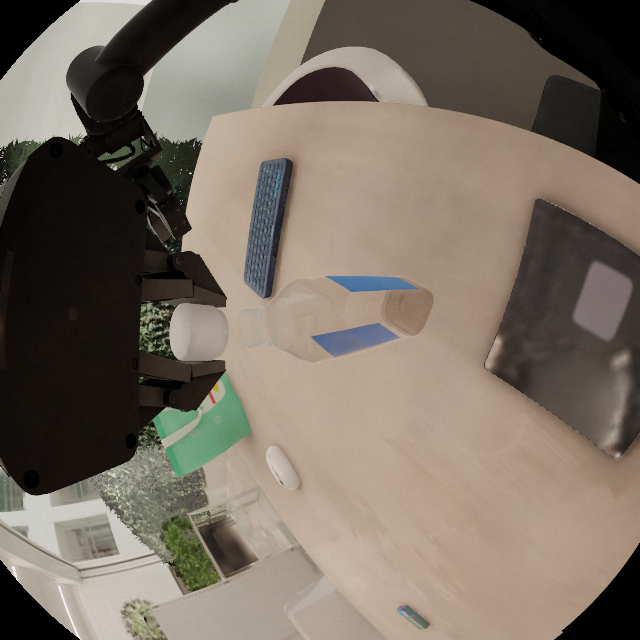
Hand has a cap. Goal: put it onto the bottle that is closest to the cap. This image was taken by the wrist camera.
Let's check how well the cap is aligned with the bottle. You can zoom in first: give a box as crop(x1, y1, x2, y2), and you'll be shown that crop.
crop(170, 250, 320, 400)
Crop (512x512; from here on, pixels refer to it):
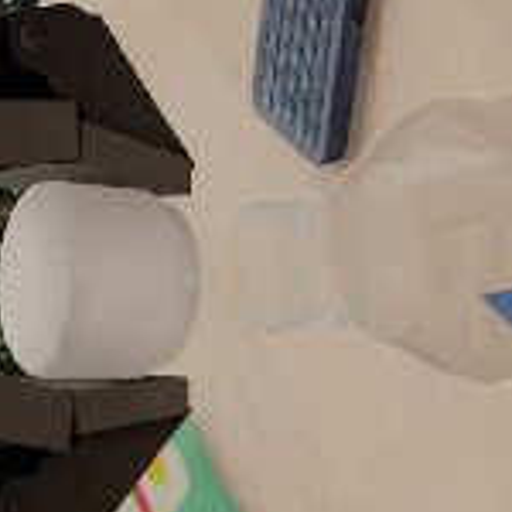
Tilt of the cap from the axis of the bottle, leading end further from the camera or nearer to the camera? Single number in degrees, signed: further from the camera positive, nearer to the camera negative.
14
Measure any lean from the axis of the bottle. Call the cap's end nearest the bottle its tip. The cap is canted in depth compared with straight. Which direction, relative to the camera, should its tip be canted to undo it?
Toward the camera
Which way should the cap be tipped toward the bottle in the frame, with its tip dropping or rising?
rising
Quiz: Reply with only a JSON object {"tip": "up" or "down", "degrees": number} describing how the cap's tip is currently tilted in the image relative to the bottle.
{"tip": "down", "degrees": 9}
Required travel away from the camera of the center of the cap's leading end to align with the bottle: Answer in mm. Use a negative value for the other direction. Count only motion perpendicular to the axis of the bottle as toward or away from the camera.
8
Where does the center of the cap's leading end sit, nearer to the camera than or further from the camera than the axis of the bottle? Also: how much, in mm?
nearer, 8 mm
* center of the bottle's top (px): (261, 267)
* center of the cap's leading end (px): (156, 284)
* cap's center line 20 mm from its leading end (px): (55, 279)
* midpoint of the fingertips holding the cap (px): (122, 286)
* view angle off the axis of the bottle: 65°
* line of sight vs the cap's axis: 59°
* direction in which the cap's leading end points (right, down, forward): [0.60, 0.07, 0.80]
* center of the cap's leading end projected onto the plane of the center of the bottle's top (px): (279, 266)
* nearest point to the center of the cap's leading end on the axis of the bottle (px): (143, 285)
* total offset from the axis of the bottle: 8 mm
